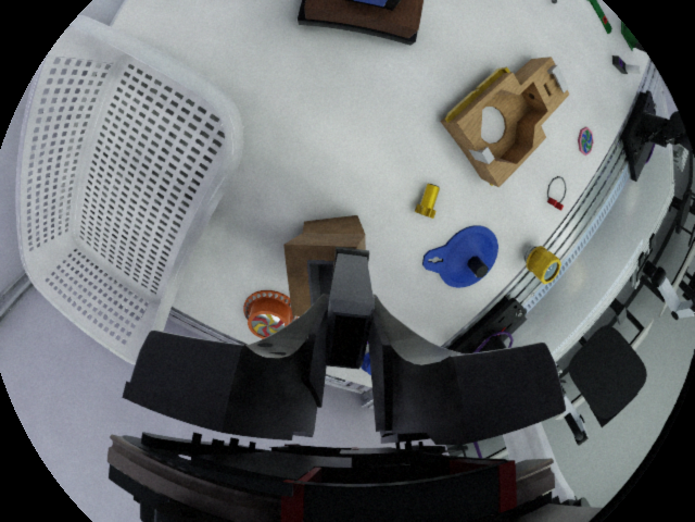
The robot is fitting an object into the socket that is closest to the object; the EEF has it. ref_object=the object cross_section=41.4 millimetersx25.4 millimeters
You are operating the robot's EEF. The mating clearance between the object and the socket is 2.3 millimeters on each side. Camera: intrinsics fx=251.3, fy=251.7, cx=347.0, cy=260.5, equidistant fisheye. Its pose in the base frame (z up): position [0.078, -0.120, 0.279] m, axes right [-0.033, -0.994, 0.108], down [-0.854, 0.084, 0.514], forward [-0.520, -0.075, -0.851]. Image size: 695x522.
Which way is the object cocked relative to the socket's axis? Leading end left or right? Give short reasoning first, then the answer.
Leading end at (349, 273)
50 mm back along its center line: (348, 304)
If it were straight, that would be at (331, 304)
The difference has a component of 16.5 px right
At about 1.63 px/mm, that's 16.5 / 1.63 = 10.1 mm
Its back end leans asin(10.1 / 50) = 12° that way, so its leading end points left
Final answer: left
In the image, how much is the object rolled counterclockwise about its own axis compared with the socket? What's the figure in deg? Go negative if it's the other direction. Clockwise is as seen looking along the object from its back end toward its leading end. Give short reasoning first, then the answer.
Across its leading end, its midline runs from (333, 271) to (365, 275)
Matched to the socket, that would run from (333, 274) to (365, 273)
So it's rolled about 8° clockwise
Final answer: -8
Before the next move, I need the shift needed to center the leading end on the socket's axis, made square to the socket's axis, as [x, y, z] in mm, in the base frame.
[-21.1, 21.8, -2.7]
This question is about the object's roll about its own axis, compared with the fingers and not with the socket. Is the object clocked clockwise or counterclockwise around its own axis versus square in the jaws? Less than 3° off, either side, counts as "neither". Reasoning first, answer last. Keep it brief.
Across its leading end, its midline runs from (333, 271) to (365, 275)
Square in the fingers, that would run from (333, 273) to (365, 273)
So it's rolled about 7° clockwise
Final answer: clockwise
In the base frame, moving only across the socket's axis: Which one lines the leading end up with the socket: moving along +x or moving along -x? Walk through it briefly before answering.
Move right ≈ -21.7 mm, along [0.01, -0.95, 0.32]
Move down in the image ≈ 21.3 mm, along [-0.98, 0.05, 0.20]
x: -21.7 × 0.01 + 21.3 × -0.98 = -21.1 mm
Final answer: -x
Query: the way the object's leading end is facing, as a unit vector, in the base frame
[-0.22, -0.12, -0.97]
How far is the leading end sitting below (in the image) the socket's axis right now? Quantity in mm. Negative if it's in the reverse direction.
-21.3
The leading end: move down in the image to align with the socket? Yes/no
yes
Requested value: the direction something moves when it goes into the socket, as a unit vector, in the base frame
[-0.20, -0.32, -0.93]
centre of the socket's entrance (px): (327, 289)
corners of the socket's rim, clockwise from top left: (309, 263), (343, 265), (345, 313), (313, 310)
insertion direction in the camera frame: [0.22, -0.33, 0.92]
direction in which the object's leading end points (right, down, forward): [0.02, -0.32, 0.95]
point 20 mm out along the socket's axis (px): (320, 299)
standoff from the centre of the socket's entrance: 11.7 mm
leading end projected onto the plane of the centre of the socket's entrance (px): (352, 268)
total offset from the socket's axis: 30.4 mm
